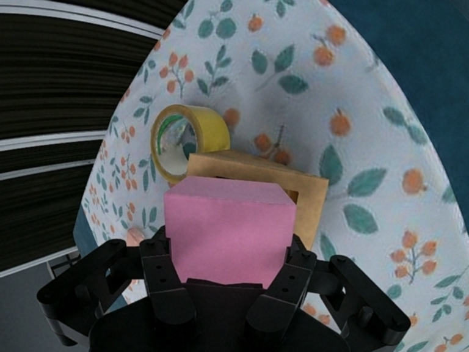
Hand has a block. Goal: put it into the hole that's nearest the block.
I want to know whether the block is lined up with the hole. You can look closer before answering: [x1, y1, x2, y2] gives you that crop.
[130, 90, 390, 350]
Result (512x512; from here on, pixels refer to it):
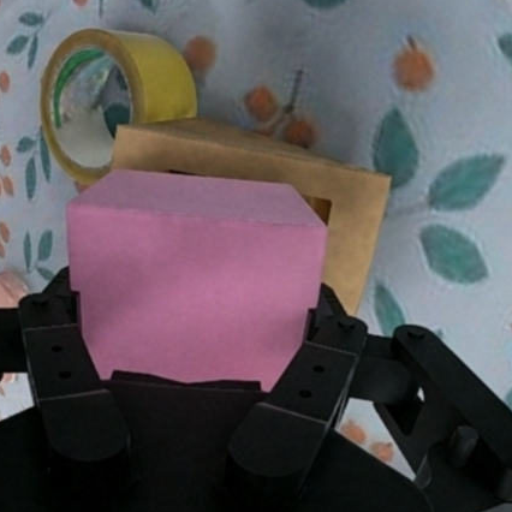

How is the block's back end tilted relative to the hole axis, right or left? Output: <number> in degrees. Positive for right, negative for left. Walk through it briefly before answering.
Leading end at (198, 258)
50 mm back along its center line: (192, 318)
If it were straight, that would be at (195, 307)
The difference has a component of 4.5 px left
At about 3.3 px/mm, that's 4.5 / 3.3 = 1.4 mm
Its back end leans asin(1.4 / 50) = 2° that way, so its leading end points right
=> -2

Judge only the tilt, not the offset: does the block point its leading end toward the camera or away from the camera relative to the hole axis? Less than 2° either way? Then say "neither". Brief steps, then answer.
Leading end at (198, 258)
50 mm back along its center line: (192, 318)
If it were straight, that would be at (195, 307)
The difference has a component of 11.0 px away from the camera
At about 2.96 px/mm, that's 11.0 / 2.96 = 3.7 mm
Its back end leans asin(3.7 / 50) = 4° that way, so its leading end points toward the camera
=> Toward

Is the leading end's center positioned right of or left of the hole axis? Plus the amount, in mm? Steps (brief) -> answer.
Leading end at (198, 258), hole at (235, 266)
Gap along the axis ≈ 6.1 mm
Pushed straight in, it lands at (198, 253)
Its miss has a component of 36.3 px left
Scale that way ≈ 2.35 px/mm
Offset = 36.3 / 2.35 = 15.4 mm
=> Left, 15.4 mm

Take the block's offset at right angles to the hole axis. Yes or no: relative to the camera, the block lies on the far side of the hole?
No

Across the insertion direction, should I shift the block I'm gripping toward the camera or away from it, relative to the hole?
I should shift it away from the camera.

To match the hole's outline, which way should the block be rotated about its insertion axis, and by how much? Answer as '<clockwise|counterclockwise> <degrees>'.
clockwise 6

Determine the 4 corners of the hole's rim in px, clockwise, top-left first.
(165, 168), (336, 199), (297, 349), (139, 325)

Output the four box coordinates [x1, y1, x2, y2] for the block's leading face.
[111, 167, 296, 335]

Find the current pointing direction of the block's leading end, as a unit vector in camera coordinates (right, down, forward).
[0.02, -0.18, 0.98]

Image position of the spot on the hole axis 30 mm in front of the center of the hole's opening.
(241, 292)
